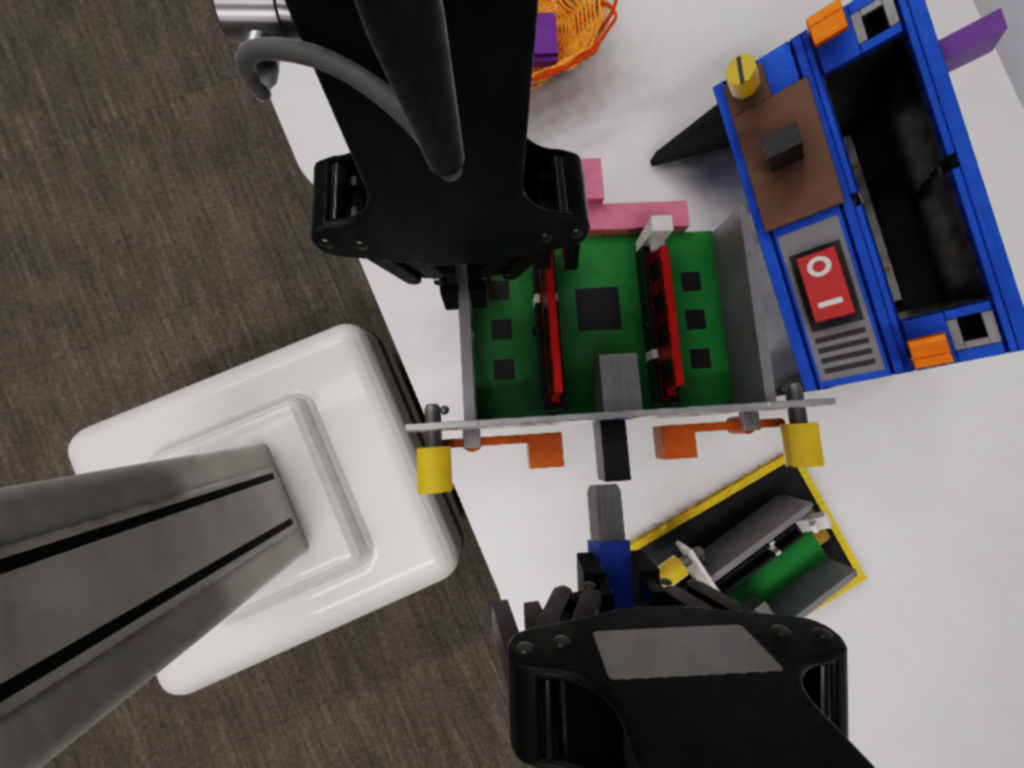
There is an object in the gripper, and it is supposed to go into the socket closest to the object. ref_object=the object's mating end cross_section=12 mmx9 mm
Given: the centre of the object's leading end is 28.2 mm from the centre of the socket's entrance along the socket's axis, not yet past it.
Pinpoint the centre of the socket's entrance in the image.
[619, 418]

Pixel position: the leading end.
[603, 484]

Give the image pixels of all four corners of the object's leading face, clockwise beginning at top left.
[587, 485], [595, 484], [618, 483], [610, 484]

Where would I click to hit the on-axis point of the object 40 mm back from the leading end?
[611, 583]

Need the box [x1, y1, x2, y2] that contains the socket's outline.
[602, 417, 638, 420]

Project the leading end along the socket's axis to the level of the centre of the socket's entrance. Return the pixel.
[597, 420]

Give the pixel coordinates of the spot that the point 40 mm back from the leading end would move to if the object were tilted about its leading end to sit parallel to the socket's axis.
[611, 580]

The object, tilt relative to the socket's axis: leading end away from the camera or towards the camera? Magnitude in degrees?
away, 6.4°

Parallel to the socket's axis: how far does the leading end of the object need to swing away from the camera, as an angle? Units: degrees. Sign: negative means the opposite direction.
-6.4

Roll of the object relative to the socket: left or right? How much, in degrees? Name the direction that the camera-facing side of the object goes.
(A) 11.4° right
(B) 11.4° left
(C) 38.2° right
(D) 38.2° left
A

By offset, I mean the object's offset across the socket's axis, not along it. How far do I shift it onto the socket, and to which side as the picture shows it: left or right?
9.6 mm to the right

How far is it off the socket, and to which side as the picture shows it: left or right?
9.6 mm to the left

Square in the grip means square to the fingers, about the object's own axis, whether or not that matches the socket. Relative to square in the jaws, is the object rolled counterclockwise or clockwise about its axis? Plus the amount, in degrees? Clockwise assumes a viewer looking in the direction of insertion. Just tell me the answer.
clockwise, 12.5°

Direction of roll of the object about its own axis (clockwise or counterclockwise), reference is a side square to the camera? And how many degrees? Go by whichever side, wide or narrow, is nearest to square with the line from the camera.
clockwise, 25.3°

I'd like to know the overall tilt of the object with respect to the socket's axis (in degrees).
6.4°
